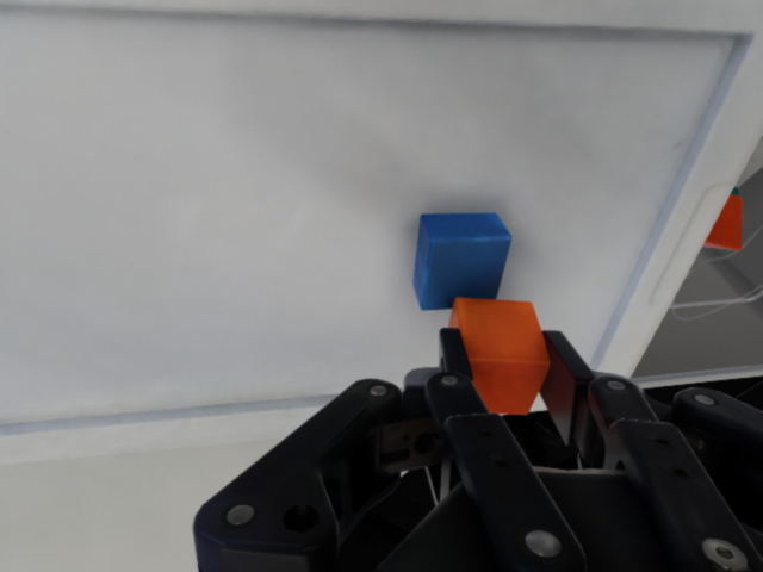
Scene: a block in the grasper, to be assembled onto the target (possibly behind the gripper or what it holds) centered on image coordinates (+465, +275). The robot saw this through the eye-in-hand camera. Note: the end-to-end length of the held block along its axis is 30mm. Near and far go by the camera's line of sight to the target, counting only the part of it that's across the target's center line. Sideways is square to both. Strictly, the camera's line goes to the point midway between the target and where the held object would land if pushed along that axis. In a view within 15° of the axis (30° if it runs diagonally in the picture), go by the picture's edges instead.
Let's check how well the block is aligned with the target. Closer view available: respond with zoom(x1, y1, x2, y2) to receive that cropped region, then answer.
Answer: zoom(400, 200, 630, 430)
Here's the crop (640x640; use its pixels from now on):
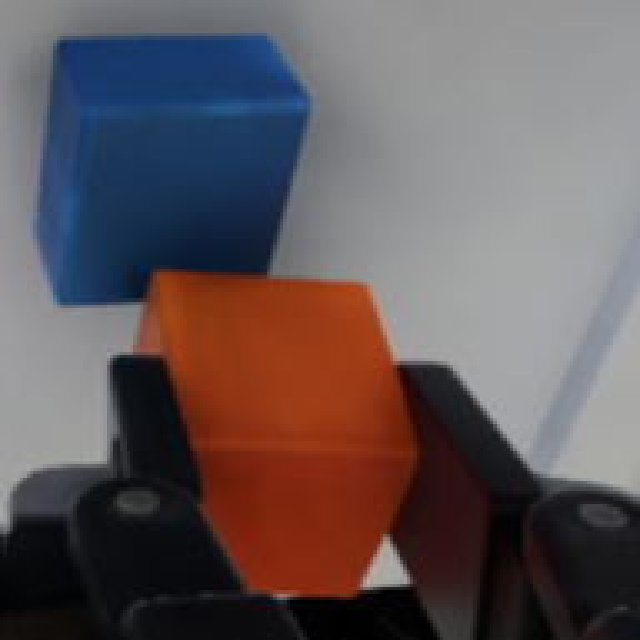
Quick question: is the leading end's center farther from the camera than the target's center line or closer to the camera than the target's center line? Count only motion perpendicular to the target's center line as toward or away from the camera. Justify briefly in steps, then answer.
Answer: Leading end at (236, 350), target at (181, 210)
Gap along the axis ≈ 4.3 mm
Pushed straight on, it lands at (226, 330)
Its miss has a component of 127.2 px farther from the camera
Scale that way ≈ 5.29 px/mm
Offset = 127.2 / 5.29 = 24.0 mm
Answer: Farther
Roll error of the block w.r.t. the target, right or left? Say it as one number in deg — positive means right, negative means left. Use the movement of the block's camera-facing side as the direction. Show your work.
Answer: Across its leading end, its midline runs from (131, 344) to (339, 357)
Matched to the target, that would run from (131, 345) to (339, 355)
So it's rolled about 1° right
Answer: 1
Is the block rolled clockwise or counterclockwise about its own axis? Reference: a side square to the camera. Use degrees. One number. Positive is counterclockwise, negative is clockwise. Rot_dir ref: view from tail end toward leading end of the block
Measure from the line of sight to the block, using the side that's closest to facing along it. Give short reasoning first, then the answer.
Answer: Across its leading end, its midline runs from (131, 344) to (339, 357)
Square to the camera, that would run from (132, 370) to (342, 330)
So it's rolled about 21° clockwise
Answer: -21
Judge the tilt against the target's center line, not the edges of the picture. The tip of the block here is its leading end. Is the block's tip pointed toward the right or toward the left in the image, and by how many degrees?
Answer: Toward the right, 10°
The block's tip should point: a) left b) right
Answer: a
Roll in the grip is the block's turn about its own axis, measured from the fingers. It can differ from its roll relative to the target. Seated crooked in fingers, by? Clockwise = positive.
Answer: +5°
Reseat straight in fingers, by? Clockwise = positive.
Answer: -5°
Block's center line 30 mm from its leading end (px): (274, 527)
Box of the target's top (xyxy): [55, 98, 319, 313]
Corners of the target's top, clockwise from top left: (85, 107), (319, 98), (265, 300), (55, 313)
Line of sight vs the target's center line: 42°
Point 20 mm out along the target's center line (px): (231, 311)
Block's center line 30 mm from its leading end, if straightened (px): (316, 518)
